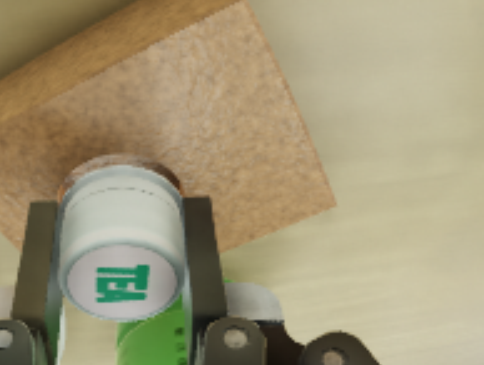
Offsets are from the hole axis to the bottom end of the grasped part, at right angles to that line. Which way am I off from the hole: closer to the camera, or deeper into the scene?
Closer to the camera.

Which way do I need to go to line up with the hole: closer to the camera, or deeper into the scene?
Deeper into the scene.

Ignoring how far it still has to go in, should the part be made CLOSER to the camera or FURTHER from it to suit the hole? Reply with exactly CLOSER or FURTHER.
FURTHER
